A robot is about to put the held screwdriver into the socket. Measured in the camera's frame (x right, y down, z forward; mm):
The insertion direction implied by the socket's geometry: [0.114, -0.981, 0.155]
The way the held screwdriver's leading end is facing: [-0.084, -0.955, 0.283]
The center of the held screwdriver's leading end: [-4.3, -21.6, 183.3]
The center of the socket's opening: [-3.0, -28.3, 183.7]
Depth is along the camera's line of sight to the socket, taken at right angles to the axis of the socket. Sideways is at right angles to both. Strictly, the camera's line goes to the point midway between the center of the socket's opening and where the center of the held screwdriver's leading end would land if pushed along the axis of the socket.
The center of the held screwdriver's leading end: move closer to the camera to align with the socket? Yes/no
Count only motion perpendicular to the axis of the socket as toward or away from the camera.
Yes
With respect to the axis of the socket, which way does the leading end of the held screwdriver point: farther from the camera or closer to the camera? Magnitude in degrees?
8° farther
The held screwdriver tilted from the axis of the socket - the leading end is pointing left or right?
Left
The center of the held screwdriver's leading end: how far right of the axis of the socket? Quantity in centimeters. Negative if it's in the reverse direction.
-0.05
